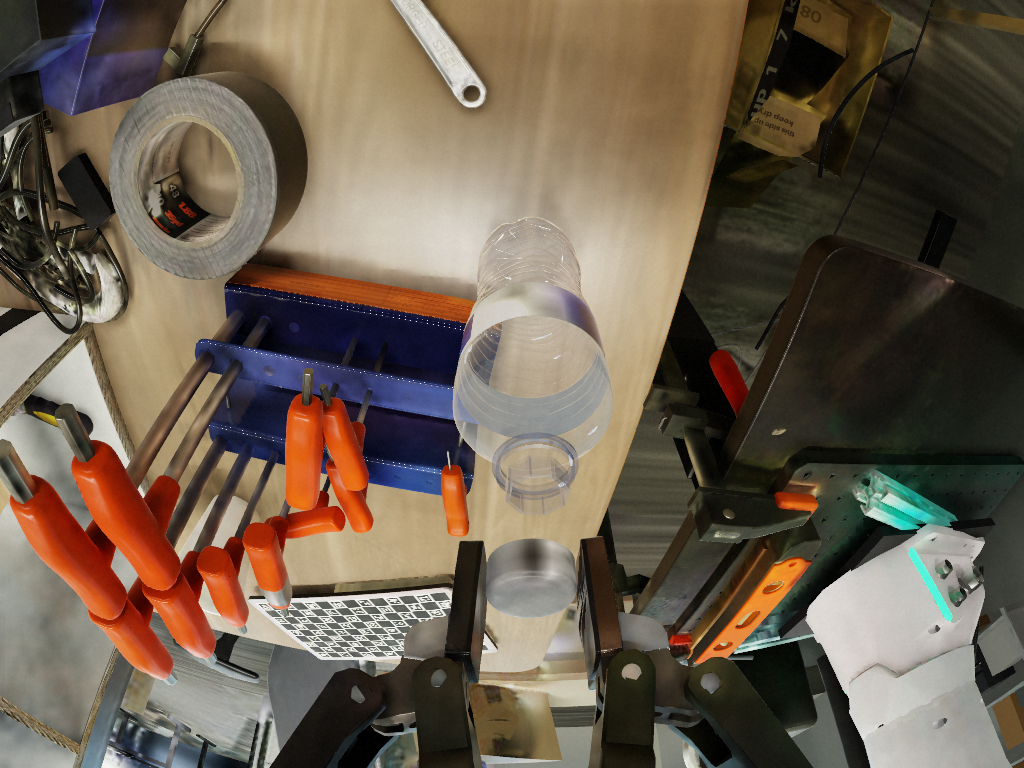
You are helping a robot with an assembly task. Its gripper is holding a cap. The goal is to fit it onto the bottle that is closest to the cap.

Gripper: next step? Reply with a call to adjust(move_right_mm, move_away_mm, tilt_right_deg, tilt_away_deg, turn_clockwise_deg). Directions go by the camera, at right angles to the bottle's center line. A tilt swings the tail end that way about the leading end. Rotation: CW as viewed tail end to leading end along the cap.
adjust(3.0, -2.0, 1, 1, 0)

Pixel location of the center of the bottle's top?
(537, 495)

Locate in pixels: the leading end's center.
(531, 565)

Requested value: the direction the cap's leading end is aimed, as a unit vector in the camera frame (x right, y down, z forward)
[0.01, -0.58, 0.82]

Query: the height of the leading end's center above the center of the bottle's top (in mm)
26

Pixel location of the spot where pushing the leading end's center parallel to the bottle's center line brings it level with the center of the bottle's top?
(528, 500)

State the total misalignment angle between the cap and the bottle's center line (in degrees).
1
